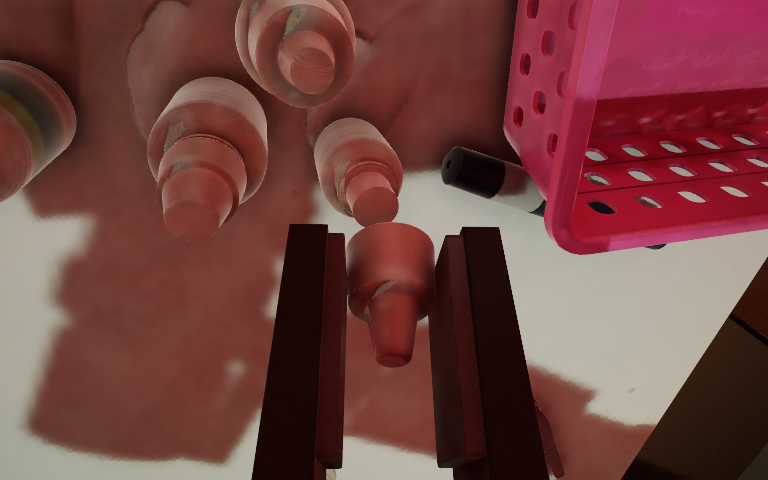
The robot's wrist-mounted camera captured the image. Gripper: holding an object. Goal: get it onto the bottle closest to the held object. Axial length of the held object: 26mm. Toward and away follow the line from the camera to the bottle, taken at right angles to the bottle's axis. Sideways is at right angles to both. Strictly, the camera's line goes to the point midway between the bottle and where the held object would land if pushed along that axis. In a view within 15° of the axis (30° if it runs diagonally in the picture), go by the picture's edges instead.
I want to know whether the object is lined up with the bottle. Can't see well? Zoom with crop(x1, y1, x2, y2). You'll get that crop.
crop(210, 70, 560, 420)
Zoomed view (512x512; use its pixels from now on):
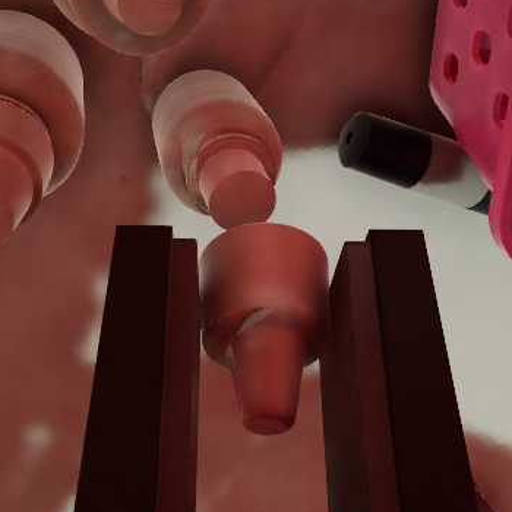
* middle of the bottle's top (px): (242, 202)
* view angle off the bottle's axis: 29 degrees
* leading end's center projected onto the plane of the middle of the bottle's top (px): (227, 184)
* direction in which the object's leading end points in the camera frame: [-0.02, -0.76, 0.65]
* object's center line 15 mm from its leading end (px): (266, 351)
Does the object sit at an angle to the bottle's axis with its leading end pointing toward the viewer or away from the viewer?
toward
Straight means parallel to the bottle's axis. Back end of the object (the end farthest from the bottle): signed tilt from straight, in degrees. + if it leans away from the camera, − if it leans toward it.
14°
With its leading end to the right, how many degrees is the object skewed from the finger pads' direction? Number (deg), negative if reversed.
0
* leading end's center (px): (263, 263)
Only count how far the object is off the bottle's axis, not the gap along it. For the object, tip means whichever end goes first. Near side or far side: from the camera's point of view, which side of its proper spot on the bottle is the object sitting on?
Near side
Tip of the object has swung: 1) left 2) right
2
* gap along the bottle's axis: 28 mm
